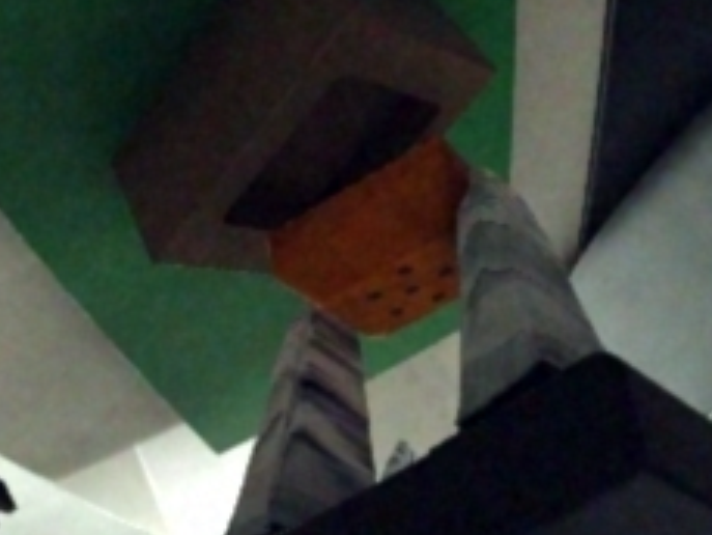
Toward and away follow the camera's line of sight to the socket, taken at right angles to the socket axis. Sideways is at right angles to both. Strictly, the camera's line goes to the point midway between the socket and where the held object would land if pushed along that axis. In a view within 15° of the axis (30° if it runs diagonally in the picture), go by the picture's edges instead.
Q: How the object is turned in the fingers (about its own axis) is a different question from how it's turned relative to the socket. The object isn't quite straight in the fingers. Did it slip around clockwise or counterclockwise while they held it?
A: It slipped around clockwise, 15 degrees.
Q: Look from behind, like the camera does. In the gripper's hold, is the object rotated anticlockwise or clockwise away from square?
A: It's rotated clockwise by 15 degrees.
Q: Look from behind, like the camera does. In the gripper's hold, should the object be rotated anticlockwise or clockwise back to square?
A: It should be rotated anticlockwise by 15 degrees.
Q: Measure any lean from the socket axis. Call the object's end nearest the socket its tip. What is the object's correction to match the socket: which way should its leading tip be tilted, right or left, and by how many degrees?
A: Left, 13 degrees
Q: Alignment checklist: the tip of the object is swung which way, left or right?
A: right
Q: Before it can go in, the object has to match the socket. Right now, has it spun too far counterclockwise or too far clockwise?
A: clockwise
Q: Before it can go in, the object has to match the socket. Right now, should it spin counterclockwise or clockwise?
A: counterclockwise
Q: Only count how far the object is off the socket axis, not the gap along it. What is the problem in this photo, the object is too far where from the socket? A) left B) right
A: B
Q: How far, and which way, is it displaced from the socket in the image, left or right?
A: 3.3 mm right
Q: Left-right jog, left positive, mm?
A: 3.3 mm
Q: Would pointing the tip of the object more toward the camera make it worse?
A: No
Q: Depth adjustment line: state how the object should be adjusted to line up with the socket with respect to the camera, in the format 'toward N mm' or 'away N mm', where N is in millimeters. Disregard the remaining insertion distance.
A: toward 6.5 mm
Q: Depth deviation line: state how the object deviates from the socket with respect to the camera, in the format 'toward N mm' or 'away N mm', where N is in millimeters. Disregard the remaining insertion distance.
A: away 6.5 mm
